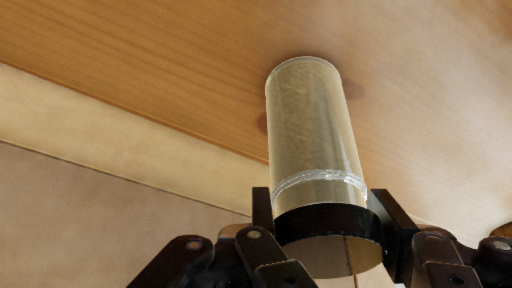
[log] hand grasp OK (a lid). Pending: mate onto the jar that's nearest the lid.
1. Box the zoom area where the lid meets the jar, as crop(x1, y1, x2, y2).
crop(220, 88, 420, 288)
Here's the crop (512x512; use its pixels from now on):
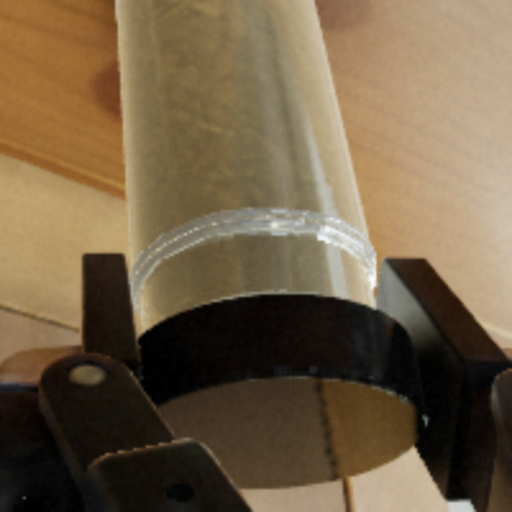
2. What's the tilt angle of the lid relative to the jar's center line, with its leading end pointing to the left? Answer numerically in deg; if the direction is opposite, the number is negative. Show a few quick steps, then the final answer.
Leading end at (265, 363)
10 mm back along its center line: (272, 424)
If it were straight, that would be at (274, 424)
The difference has a component of 1.5 px to the left
At about 6.69 px/mm, that's 1.5 / 6.69 = 0.2 mm
Its back end leans asin(0.2 / 10) = 1° that way, so its leading end points to the right
Answer: -1
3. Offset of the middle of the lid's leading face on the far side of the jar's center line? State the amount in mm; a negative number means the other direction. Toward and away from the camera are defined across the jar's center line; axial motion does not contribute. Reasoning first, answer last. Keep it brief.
Leading end at (265, 363), jar at (261, 349)
Gap along the axis ≈ 7.9 mm
Pushed straight on, it lands at (259, 319)
Its miss has a component of 30.9 px nearer to the camera
Scale that way ≈ 2.77 px/mm
Offset = 30.9 / 2.77 = 11.2 mm
Answer: -11.2
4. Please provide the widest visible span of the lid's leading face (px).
291 px
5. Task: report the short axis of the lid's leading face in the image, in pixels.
127 px
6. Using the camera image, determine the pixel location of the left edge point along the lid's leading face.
(124, 375)
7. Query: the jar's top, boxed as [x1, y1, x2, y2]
[144, 290, 381, 399]
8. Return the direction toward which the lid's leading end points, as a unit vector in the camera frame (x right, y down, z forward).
[0.00, -0.79, 0.62]
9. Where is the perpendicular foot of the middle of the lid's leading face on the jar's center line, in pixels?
(267, 393)
